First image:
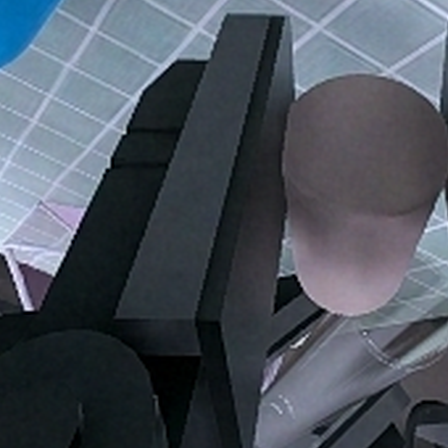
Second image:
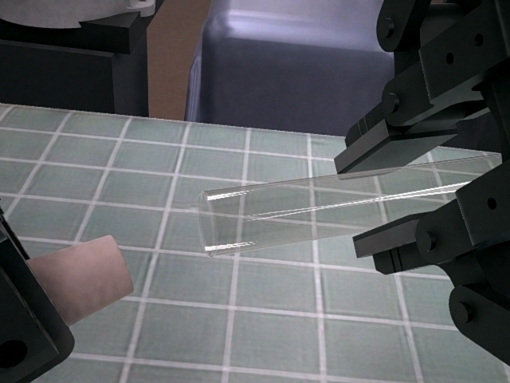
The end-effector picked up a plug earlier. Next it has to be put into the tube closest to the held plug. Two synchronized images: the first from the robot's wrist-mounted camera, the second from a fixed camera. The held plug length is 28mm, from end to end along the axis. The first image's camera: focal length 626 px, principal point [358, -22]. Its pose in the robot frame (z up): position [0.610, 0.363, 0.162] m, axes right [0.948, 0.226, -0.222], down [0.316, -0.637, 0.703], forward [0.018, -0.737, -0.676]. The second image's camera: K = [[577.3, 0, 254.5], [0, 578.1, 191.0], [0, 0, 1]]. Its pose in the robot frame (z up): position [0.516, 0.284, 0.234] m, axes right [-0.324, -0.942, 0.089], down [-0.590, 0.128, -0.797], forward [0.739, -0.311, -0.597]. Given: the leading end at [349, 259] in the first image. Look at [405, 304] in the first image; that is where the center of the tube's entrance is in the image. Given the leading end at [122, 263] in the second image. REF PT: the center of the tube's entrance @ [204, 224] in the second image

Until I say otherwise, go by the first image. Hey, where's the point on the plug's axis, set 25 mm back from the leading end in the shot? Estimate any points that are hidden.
[364, 149]

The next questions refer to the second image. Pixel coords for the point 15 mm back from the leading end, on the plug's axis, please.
[63, 287]

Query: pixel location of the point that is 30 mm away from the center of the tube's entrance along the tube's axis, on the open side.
[96, 240]

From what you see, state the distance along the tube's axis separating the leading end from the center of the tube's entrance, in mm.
25.1 mm

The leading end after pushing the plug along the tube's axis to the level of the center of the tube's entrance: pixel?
[219, 247]

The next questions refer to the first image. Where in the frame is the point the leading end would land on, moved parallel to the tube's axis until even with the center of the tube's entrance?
[317, 304]

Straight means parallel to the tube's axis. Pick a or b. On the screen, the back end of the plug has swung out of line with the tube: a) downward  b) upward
b

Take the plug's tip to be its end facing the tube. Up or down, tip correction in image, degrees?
Up 10.9°

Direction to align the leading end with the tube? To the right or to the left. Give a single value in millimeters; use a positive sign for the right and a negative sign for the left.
15.3

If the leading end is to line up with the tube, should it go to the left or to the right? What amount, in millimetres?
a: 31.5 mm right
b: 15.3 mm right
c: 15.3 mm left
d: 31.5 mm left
b

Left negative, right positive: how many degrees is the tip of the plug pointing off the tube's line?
8.4°

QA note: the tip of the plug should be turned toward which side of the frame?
Left

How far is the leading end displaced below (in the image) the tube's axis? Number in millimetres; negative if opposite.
0.8

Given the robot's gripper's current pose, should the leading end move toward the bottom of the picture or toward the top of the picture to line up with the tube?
up

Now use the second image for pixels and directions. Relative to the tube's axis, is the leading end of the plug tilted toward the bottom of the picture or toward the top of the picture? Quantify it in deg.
up, 13.7 degrees

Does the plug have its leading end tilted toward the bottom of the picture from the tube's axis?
no
